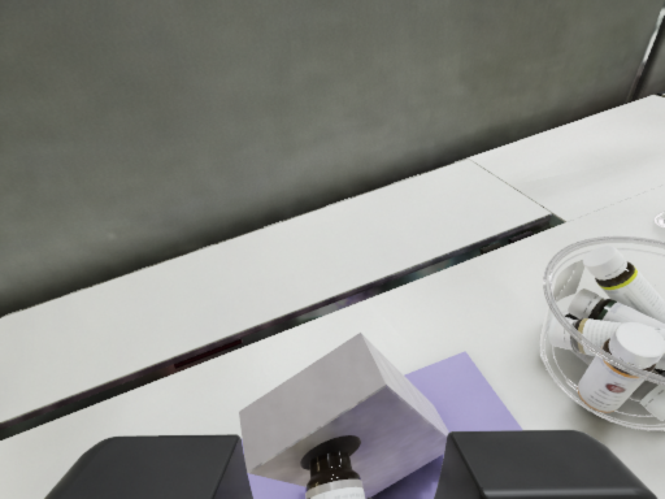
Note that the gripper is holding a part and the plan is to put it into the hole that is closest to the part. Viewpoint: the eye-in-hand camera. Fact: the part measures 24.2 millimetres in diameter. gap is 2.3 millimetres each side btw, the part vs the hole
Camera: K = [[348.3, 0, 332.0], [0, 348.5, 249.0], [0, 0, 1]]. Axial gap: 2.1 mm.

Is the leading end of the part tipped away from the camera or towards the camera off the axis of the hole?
towards

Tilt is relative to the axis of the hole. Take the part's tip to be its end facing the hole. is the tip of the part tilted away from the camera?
no

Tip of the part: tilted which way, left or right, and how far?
9° to the right

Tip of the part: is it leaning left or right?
Right.

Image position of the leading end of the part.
(329, 459)

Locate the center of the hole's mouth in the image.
(331, 453)

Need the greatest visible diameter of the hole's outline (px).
65

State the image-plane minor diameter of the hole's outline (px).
25

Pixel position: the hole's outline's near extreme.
(327, 440)

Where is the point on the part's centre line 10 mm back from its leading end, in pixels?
(333, 485)

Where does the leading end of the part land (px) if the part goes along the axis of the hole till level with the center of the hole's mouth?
(327, 454)

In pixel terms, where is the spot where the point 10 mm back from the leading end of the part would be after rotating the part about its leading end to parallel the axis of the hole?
(336, 483)
